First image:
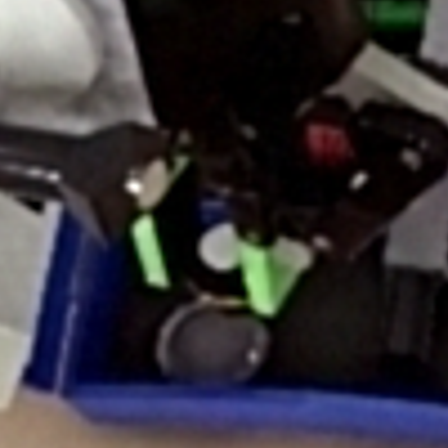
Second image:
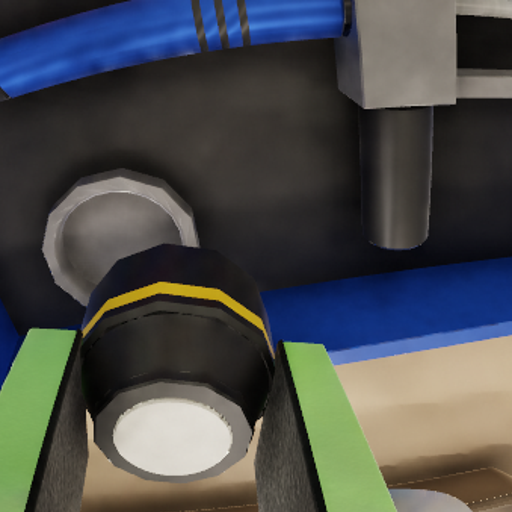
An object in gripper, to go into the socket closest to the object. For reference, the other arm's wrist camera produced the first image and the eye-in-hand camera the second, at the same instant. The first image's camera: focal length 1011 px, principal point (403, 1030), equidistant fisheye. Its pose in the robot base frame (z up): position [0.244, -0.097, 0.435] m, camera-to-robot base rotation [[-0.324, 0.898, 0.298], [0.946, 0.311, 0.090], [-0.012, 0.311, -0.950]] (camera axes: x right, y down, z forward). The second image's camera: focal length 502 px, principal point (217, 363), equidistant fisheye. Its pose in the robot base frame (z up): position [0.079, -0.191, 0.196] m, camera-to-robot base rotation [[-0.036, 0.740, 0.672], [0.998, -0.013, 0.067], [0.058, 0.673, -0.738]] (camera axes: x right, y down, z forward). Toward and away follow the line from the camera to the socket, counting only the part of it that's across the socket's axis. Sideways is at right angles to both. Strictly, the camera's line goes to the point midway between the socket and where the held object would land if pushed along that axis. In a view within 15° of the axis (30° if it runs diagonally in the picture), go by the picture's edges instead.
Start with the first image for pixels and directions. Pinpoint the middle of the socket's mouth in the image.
(211, 344)
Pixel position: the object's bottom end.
(241, 278)
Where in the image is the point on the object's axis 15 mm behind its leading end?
(232, 259)
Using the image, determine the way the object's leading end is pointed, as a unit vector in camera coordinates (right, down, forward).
[0.03, -0.30, 0.95]
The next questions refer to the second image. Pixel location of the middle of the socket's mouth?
(119, 251)
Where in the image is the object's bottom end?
(177, 319)
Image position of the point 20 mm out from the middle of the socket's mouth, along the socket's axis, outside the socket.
(110, 298)
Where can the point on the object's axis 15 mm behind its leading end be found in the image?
(174, 385)
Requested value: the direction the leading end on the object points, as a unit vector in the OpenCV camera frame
[-0.04, -0.67, 0.74]
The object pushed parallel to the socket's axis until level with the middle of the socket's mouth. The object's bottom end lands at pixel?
(178, 208)
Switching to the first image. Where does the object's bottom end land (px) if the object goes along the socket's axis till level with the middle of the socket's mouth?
(261, 325)
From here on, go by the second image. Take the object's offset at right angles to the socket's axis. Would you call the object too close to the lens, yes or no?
Yes
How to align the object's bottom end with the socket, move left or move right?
Left
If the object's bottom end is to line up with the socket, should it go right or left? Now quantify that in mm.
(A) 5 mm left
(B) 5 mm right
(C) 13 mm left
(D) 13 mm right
C
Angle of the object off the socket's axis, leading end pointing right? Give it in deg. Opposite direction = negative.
1
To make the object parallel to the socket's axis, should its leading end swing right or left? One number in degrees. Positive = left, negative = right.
1
